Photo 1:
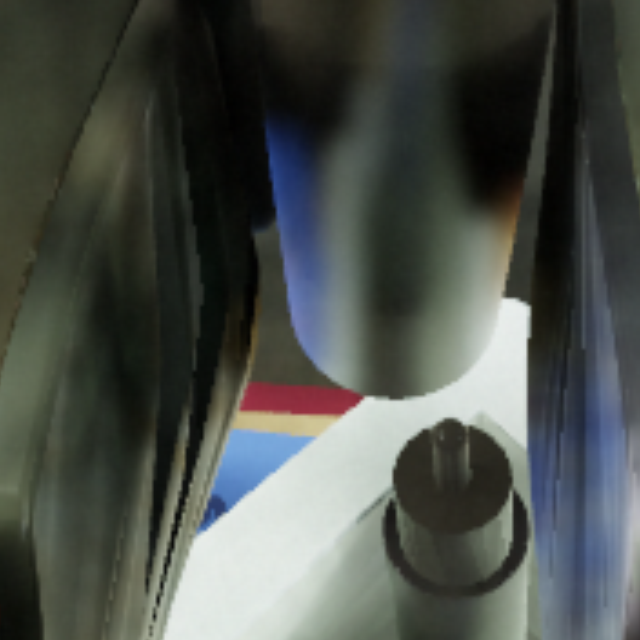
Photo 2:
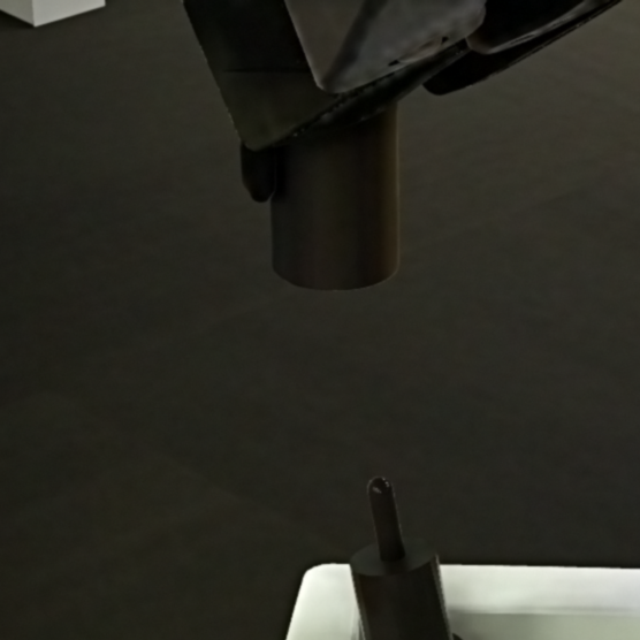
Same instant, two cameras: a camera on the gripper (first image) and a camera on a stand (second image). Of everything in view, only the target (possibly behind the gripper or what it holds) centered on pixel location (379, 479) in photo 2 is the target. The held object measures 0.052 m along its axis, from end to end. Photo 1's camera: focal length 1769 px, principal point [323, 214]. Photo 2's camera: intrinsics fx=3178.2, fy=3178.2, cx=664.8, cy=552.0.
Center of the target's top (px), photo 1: [450, 431]
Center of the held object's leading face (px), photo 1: [394, 300]
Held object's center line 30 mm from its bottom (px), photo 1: [398, 74]
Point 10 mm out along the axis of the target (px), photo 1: [453, 394]
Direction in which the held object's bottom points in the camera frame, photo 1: [0.03, 0.37, 0.93]
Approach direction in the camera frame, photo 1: [0.05, 0.36, 0.93]
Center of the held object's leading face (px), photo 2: [335, 266]
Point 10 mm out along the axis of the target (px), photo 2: [378, 392]
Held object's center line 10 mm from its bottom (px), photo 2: [333, 171]
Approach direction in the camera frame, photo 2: [-0.03, 0.87, 0.50]
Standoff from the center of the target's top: 25 mm
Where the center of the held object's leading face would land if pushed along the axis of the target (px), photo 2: [340, 486]
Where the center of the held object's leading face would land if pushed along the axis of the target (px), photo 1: [397, 406]

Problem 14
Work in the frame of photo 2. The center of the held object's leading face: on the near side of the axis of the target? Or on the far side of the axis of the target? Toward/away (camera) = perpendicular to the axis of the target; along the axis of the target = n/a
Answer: Near side

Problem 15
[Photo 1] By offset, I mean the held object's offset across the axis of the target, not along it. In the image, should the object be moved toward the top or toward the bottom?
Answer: Bottom

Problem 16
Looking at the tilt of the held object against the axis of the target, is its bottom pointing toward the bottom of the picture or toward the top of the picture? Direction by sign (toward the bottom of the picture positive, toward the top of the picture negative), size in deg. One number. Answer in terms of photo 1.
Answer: 1

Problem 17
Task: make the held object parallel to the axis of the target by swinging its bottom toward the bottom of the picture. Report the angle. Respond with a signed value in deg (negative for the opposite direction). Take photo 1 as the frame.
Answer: -1
